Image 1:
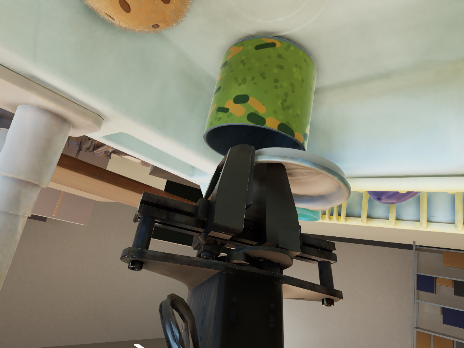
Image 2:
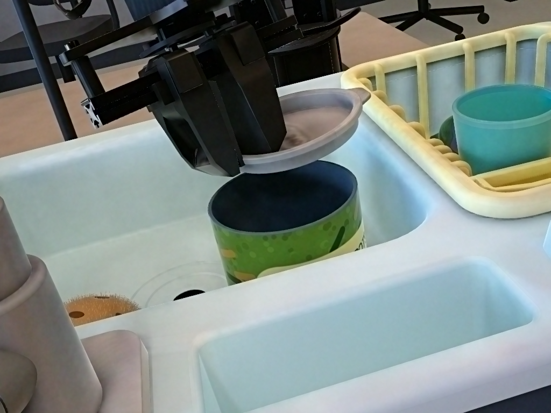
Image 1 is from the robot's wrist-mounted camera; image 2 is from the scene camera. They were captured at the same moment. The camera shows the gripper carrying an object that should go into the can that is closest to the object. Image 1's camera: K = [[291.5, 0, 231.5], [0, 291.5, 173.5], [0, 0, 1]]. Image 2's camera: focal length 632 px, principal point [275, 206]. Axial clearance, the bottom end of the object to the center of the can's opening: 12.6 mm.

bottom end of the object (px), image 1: [292, 173]
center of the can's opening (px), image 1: [253, 148]
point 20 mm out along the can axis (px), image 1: [247, 179]
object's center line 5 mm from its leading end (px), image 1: [291, 180]
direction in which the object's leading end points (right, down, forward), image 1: [0.26, -0.89, 0.37]
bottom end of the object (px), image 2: [293, 139]
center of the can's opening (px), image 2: [281, 193]
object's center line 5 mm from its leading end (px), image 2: [290, 129]
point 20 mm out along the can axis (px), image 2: [272, 149]
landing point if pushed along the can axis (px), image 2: [298, 164]
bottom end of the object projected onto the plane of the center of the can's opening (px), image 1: [295, 153]
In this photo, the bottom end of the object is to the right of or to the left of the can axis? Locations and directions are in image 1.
right
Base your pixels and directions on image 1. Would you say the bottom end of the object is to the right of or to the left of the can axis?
right
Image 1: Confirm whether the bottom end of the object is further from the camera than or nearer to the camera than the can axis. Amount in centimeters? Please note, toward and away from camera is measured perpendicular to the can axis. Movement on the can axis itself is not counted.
nearer, 0.2 cm
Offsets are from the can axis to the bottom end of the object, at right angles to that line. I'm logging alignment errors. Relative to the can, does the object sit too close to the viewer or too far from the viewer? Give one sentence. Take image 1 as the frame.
It sits too close to the viewer.
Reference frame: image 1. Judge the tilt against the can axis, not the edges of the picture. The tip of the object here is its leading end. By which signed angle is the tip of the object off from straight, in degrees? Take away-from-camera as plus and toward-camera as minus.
+6°
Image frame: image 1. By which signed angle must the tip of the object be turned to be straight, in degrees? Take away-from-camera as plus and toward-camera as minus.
-6°
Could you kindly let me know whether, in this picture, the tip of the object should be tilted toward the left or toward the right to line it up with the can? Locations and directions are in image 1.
The tip should be tilted toward the left.
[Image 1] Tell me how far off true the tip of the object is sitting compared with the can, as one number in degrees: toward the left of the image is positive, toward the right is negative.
-4°
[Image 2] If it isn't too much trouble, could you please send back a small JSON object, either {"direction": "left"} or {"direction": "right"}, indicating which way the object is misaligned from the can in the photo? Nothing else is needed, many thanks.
{"direction": "right"}
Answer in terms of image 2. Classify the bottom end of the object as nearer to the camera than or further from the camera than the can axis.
further
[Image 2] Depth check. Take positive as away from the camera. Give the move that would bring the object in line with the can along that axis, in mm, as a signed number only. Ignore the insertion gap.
-24
